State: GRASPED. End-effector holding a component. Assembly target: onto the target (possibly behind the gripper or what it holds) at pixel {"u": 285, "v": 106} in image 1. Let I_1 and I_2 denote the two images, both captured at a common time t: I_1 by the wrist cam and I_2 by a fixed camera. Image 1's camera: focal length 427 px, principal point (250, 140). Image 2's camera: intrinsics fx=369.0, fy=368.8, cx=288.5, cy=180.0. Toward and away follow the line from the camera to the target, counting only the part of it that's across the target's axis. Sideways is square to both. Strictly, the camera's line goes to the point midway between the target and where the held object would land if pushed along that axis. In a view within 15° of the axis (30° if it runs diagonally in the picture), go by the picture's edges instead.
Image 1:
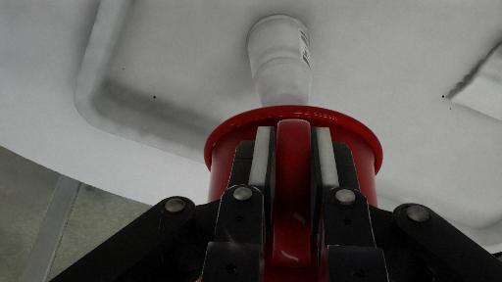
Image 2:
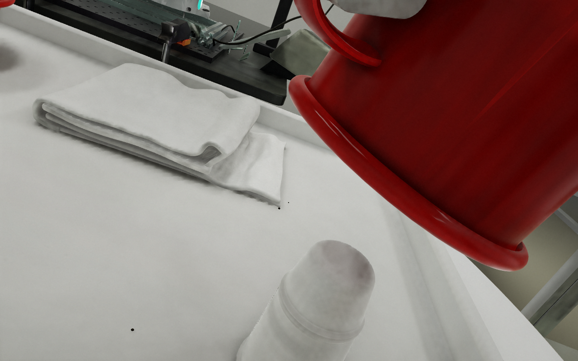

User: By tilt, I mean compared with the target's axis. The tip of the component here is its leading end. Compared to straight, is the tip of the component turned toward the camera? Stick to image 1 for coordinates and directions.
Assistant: Yes
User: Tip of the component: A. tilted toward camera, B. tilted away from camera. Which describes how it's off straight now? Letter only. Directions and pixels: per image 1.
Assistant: A
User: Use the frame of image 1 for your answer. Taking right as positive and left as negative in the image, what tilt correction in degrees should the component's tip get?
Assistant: -5.9°
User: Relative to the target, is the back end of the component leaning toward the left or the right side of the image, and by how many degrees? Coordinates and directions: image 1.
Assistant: Toward the left side, 5.9 degrees
